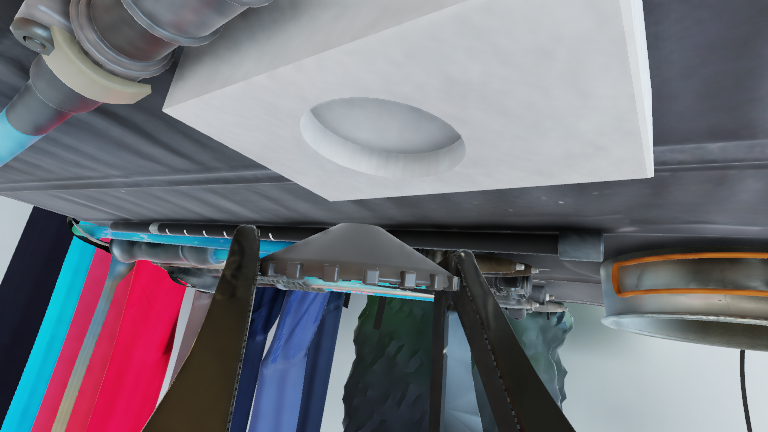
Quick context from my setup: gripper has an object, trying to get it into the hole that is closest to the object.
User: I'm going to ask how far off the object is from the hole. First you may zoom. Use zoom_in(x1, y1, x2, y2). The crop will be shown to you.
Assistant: zoom_in(170, 0, 460, 290)
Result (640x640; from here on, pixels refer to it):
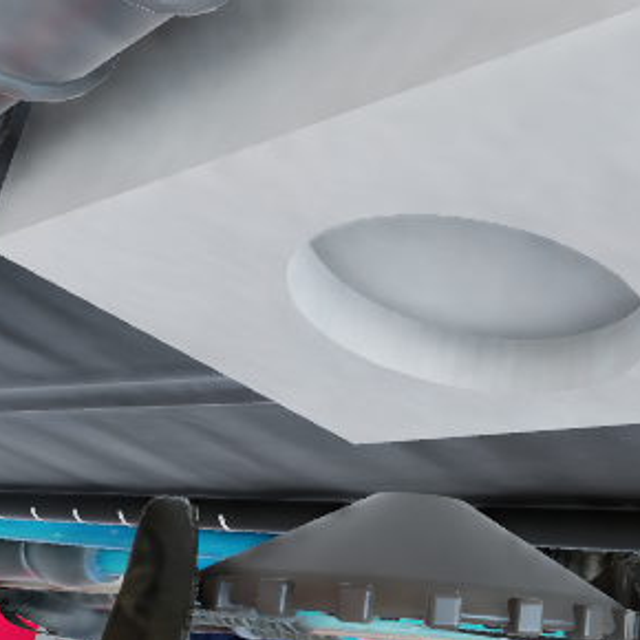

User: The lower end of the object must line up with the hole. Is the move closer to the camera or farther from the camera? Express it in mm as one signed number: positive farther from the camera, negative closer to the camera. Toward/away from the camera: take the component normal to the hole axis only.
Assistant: 0.1

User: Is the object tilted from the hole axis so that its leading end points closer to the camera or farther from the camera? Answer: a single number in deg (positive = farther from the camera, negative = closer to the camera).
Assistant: -7

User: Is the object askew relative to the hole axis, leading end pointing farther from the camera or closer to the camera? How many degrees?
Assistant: 7° closer

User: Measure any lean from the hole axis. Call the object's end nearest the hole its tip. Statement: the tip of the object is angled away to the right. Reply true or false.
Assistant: false

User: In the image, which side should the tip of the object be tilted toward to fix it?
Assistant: Right

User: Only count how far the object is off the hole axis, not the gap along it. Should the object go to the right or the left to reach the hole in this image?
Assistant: The right

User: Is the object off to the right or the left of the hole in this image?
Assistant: The left

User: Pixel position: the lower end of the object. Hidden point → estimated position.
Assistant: (419, 499)

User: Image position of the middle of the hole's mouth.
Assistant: (468, 320)

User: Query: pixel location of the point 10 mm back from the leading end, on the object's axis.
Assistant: (412, 582)

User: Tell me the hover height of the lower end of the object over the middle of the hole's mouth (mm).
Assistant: 24.7

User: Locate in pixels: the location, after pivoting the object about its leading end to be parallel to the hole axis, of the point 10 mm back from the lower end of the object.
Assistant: (404, 580)

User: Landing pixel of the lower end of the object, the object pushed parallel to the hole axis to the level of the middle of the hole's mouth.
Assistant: (453, 316)

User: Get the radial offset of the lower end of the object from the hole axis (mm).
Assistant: 2.0
